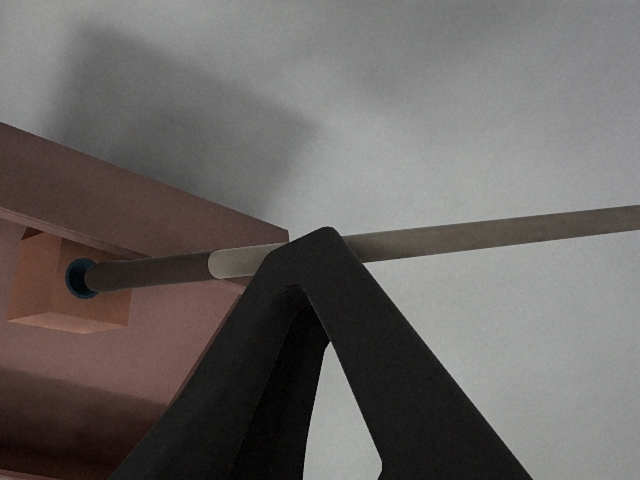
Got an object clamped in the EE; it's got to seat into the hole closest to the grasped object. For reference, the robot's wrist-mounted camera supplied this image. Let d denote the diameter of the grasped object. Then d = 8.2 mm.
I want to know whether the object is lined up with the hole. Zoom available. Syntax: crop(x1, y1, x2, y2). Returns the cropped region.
crop(10, 180, 200, 370)
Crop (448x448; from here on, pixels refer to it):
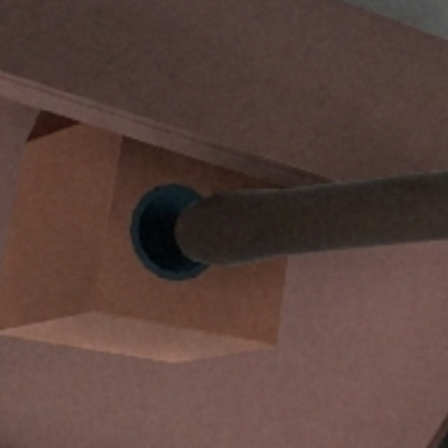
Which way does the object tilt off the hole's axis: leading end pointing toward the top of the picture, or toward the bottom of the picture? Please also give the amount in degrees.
Up, 4°
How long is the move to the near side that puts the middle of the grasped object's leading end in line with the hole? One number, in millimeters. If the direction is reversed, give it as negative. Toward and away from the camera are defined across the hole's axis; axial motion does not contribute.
-2.9
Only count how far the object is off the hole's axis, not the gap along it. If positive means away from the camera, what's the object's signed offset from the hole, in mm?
-2.9 mm
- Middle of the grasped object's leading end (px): (202, 231)
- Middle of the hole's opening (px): (176, 232)
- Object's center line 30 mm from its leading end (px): (380, 211)
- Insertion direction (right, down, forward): [-0.79, 0.18, 0.58]
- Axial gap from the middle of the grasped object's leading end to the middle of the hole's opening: 9.5 mm
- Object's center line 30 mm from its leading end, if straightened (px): (378, 188)
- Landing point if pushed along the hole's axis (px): (155, 243)
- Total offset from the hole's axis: 3.0 mm
